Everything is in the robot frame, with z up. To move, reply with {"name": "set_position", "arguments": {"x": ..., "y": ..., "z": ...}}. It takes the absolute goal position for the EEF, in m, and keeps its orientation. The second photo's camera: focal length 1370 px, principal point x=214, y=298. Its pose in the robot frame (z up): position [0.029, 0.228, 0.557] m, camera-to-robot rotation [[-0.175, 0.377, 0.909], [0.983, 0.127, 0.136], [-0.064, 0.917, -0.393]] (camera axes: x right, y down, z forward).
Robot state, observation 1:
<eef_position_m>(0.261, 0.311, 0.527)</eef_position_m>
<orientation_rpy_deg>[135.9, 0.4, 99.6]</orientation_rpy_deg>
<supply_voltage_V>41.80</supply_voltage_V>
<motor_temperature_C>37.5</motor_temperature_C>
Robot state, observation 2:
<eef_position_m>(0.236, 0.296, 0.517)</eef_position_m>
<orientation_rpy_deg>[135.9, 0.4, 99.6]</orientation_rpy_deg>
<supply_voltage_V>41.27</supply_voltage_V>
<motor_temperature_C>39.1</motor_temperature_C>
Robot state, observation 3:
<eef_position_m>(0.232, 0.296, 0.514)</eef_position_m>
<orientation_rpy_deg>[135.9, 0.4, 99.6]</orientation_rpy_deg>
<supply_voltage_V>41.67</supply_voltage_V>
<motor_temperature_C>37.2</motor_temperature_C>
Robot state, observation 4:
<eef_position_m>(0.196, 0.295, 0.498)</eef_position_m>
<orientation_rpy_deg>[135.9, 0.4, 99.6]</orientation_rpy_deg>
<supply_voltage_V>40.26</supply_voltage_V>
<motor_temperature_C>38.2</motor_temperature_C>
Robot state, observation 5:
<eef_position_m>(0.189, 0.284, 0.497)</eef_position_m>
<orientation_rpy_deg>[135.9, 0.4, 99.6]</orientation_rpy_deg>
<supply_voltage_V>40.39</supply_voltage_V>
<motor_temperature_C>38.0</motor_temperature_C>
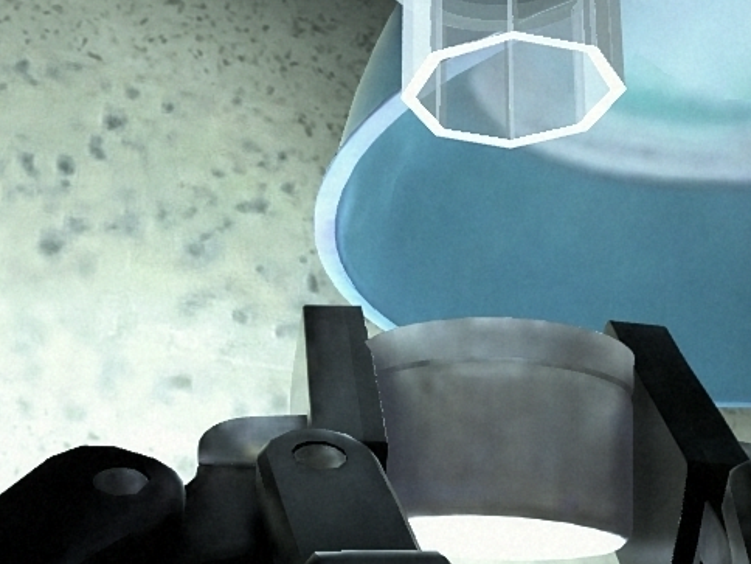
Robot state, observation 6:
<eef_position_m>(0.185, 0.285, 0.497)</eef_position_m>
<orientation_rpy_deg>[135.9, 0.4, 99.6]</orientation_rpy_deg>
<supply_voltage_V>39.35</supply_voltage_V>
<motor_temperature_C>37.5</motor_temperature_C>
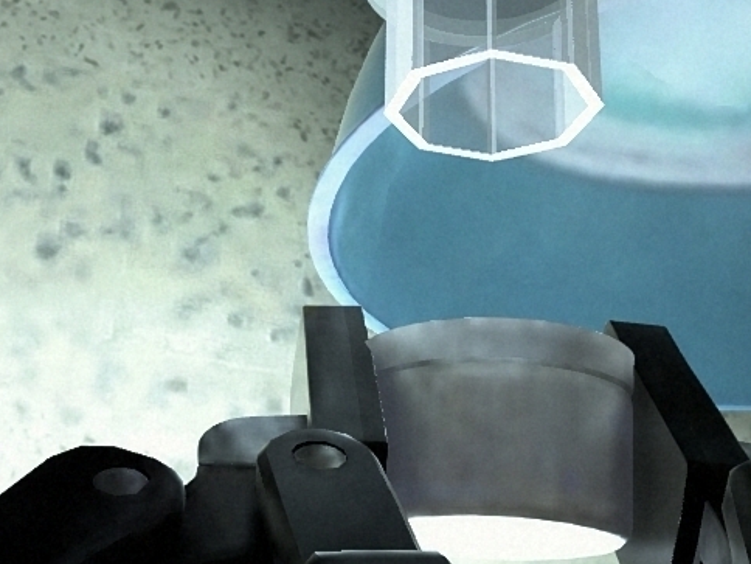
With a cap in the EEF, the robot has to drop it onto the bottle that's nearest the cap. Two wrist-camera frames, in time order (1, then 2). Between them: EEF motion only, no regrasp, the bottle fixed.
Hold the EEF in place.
{"name": "set_position", "arguments": {"x": 0.185, "y": 0.285, "z": 0.497}}

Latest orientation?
[135.9, 0.4, 99.6]

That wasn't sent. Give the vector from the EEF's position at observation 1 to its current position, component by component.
(-0.076, -0.026, -0.030)

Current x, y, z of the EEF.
(0.185, 0.285, 0.497)
